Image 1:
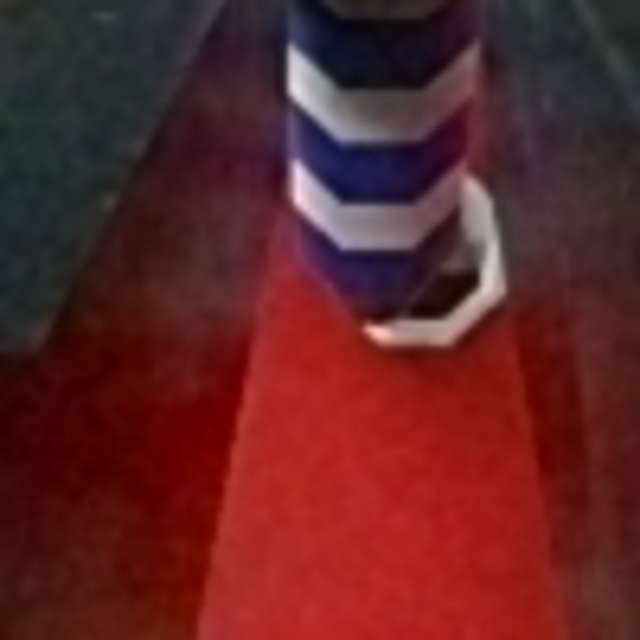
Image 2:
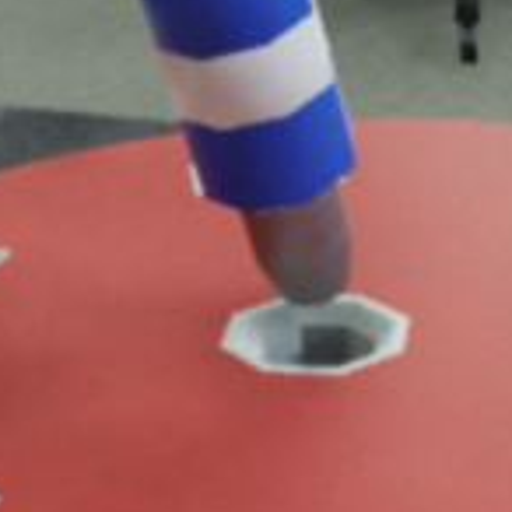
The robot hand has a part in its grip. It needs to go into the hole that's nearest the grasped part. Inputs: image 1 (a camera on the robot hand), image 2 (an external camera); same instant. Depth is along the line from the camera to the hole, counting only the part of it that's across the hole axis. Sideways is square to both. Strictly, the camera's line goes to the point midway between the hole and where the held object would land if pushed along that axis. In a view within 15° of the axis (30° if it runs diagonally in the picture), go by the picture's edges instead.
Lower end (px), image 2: (316, 287)
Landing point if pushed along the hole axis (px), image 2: (317, 306)
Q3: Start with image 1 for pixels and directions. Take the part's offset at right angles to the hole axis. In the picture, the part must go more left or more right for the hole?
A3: More right
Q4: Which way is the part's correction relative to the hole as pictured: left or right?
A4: Right
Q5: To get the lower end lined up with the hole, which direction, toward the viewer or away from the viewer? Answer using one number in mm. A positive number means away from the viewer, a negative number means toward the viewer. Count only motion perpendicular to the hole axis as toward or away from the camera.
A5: +1.4
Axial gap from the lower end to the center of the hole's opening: 1.7 mm
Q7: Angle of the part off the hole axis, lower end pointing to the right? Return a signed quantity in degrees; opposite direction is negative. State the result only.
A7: -13
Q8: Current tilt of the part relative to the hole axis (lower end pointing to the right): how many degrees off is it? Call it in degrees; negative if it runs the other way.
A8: -13
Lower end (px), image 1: (376, 292)
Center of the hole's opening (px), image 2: (314, 332)
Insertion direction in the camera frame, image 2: [0.11, 0.97, 0.21]
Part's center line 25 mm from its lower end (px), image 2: (233, 17)
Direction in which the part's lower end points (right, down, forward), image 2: [0.31, 0.89, 0.34]
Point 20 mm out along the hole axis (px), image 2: (295, 89)
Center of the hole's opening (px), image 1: (426, 256)
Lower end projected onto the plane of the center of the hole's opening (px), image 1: (381, 301)
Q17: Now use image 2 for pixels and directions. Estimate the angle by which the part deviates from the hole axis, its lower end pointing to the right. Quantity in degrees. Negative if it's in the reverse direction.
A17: +11
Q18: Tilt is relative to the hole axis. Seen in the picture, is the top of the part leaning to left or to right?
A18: left
